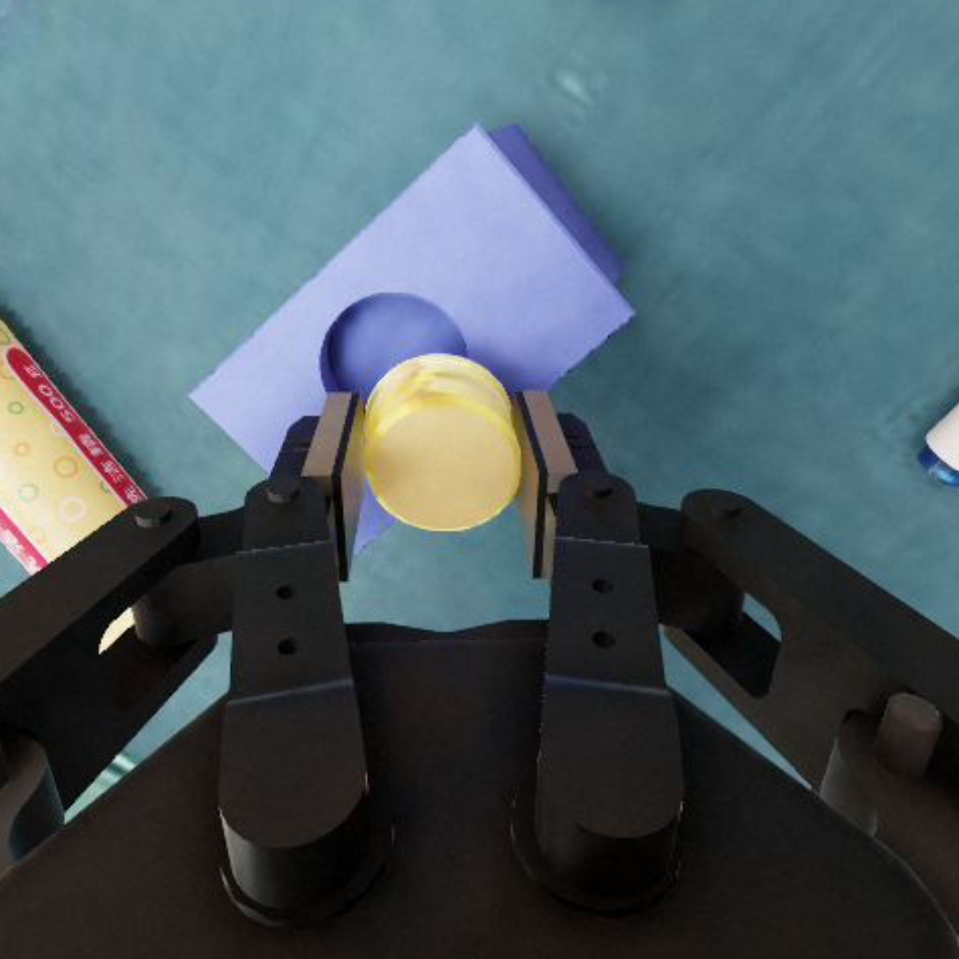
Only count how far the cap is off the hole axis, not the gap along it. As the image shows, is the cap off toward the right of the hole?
Yes
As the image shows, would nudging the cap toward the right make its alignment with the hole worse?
Yes
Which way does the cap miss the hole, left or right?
right
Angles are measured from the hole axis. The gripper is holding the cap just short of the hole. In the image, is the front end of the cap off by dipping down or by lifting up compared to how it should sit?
up
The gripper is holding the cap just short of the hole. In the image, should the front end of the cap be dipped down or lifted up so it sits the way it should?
down
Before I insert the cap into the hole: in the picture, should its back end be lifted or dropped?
Lifted
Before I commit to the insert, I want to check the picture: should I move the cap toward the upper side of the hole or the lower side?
Move it toward the upper side in the picture.
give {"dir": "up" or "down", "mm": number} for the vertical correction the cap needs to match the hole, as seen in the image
{"dir": "up", "mm": 11}
